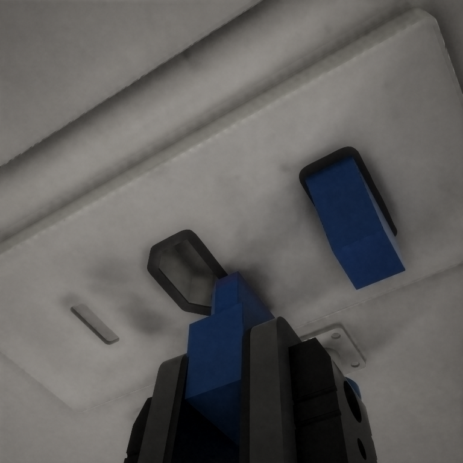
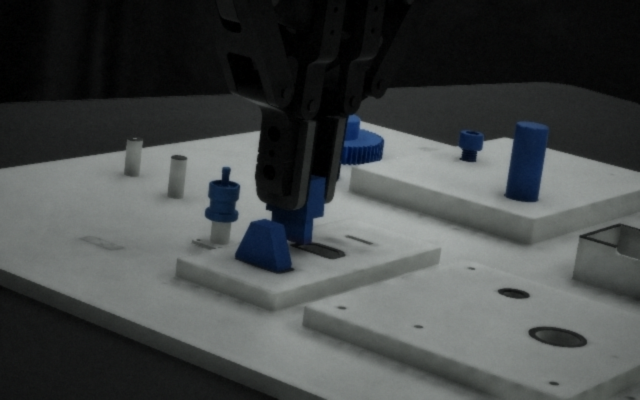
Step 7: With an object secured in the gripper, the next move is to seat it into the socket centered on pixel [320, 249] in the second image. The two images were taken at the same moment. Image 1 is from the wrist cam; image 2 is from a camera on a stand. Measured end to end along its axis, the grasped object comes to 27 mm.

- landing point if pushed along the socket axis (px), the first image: [243, 294]
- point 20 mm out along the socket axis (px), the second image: [326, 203]
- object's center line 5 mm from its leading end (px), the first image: [243, 321]
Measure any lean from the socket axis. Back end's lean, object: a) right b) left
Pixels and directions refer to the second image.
b
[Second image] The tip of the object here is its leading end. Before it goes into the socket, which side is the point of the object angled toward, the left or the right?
It's angled toward the right.
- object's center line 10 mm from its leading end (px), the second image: [294, 215]
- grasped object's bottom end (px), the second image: [292, 239]
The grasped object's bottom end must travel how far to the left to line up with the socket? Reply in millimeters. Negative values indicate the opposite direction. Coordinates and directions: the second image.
-11.9
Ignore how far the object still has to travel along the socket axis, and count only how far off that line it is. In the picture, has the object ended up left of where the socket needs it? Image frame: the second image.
Yes
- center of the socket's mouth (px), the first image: [192, 278]
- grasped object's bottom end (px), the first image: [243, 303]
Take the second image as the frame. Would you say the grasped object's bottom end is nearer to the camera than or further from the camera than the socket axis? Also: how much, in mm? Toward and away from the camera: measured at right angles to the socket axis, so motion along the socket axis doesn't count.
nearer, 0.4 mm
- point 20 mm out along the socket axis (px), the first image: [182, 349]
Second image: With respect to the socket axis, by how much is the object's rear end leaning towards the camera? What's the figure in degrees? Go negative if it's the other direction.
-3
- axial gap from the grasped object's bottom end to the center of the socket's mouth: 3.1 mm
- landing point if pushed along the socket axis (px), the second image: [291, 246]
